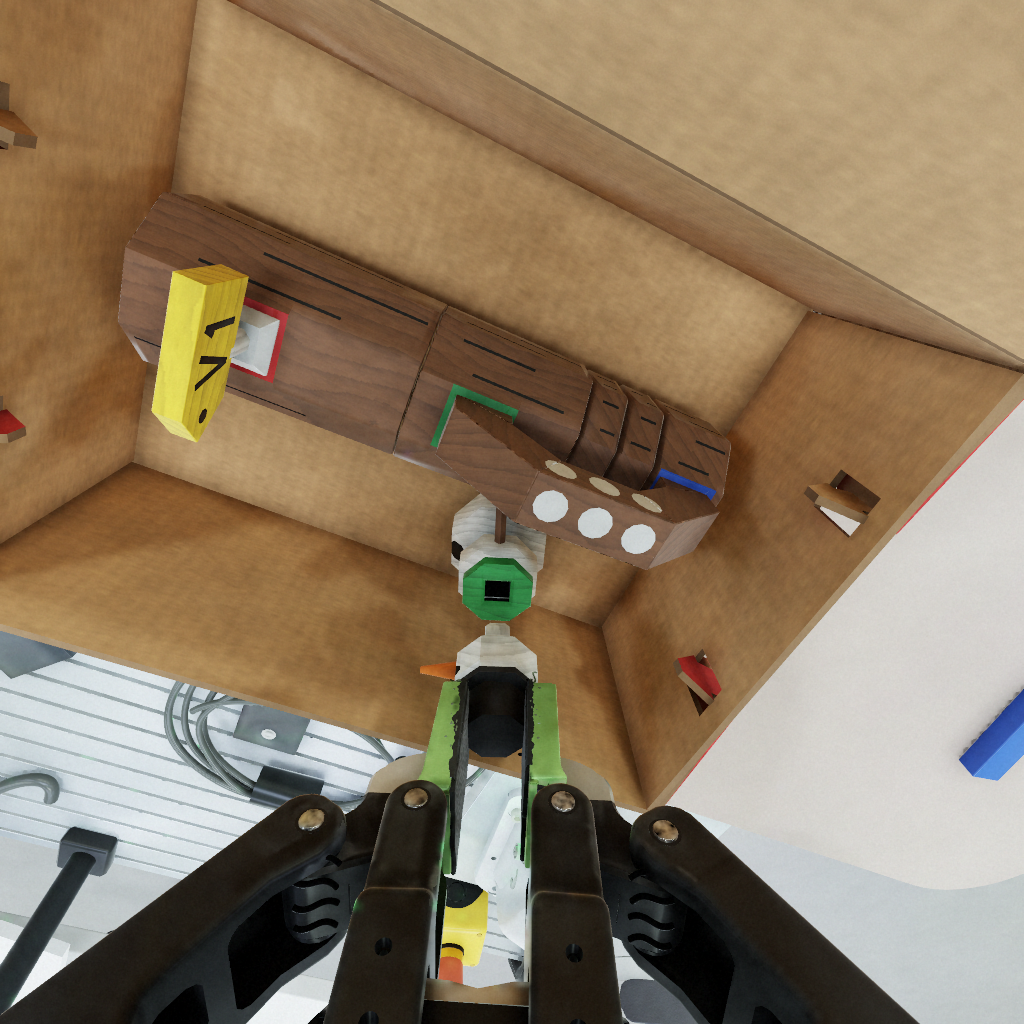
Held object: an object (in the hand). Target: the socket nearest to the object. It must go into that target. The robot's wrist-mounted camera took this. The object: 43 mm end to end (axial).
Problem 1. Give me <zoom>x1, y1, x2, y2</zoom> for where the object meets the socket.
<zoom>390, 540, 560, 710</zoom>
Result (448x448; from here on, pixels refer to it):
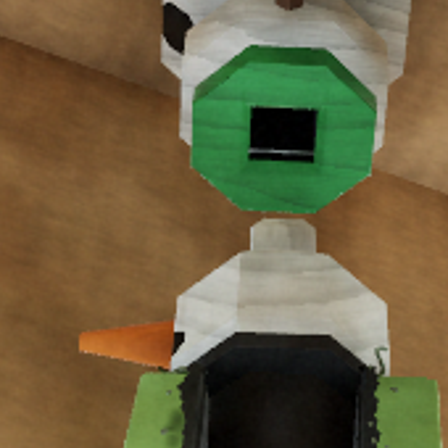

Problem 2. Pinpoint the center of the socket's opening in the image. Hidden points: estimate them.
x=282, y=140

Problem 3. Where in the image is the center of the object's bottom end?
x=282, y=234

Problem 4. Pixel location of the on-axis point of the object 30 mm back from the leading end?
x=278, y=419

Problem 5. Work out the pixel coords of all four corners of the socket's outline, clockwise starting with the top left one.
x=246, y=107, x=323, y=111, x=318, y=172, x=243, y=169

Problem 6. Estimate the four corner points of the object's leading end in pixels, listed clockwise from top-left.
x=257, y=213, x=310, y=215, x=308, y=255, x=255, y=254

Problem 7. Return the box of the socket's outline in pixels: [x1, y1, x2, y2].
[243, 107, 323, 172]

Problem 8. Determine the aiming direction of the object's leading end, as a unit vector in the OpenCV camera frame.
[-0.01, -0.49, 0.87]

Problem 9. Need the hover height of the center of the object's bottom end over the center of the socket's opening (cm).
1.68 cm

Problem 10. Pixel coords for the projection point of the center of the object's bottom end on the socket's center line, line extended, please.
x=281, y=219

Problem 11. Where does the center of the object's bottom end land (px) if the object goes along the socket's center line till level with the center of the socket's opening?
x=284, y=155

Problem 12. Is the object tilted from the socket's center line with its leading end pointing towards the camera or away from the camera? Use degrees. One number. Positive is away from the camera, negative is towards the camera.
-2

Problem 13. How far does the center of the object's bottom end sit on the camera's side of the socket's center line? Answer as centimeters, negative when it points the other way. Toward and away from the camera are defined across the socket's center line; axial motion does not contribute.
-0.25

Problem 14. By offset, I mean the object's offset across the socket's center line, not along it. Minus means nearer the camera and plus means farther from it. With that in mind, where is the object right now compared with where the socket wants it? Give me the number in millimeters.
+2.5 mm

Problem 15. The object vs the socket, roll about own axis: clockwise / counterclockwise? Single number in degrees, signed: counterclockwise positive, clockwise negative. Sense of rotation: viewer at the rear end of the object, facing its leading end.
1
